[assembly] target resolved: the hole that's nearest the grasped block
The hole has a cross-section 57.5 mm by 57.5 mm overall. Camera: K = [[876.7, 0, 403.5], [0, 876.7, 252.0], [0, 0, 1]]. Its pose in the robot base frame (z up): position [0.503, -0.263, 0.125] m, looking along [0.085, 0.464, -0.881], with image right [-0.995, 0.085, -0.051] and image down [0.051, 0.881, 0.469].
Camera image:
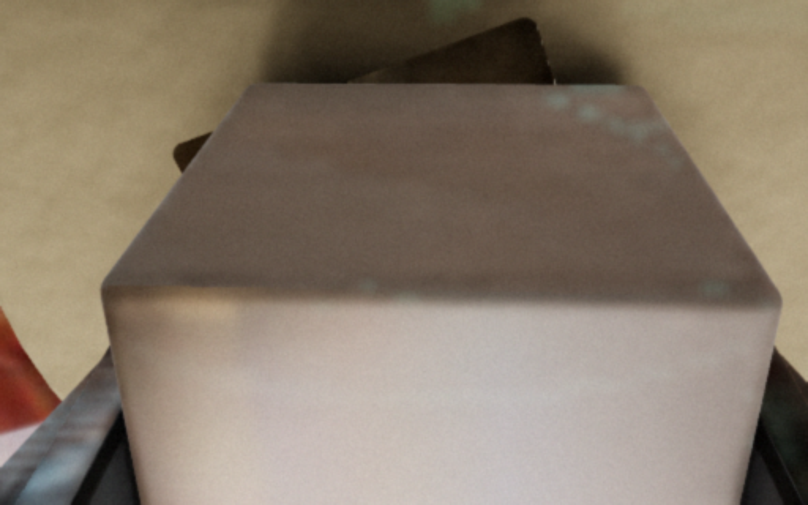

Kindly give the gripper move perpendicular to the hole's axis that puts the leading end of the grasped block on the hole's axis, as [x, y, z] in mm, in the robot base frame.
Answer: [4.7, -0.3, 0.0]
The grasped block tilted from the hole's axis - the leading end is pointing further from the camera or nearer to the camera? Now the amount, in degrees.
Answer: Further, 1°
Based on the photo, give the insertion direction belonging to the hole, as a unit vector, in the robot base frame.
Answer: [0.00, 0.00, -1.00]
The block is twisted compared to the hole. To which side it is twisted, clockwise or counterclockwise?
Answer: Clockwise
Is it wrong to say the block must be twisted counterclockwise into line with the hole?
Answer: No
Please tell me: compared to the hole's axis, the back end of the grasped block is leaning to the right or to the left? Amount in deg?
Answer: 0°
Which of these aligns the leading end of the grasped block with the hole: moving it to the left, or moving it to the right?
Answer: Left
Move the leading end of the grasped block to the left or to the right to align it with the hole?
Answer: Left
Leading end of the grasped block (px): x=442, y=259
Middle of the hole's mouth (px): x=412, y=249
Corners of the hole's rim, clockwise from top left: x=167, y=147, x=533, y=13, x=637, y=342, x=320, y=430
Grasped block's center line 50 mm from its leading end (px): x=434, y=482
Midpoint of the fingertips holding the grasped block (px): x=436, y=374
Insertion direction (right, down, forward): [0.05, -0.47, 0.88]
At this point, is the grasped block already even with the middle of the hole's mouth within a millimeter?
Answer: No
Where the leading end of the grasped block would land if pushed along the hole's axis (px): x=442, y=249
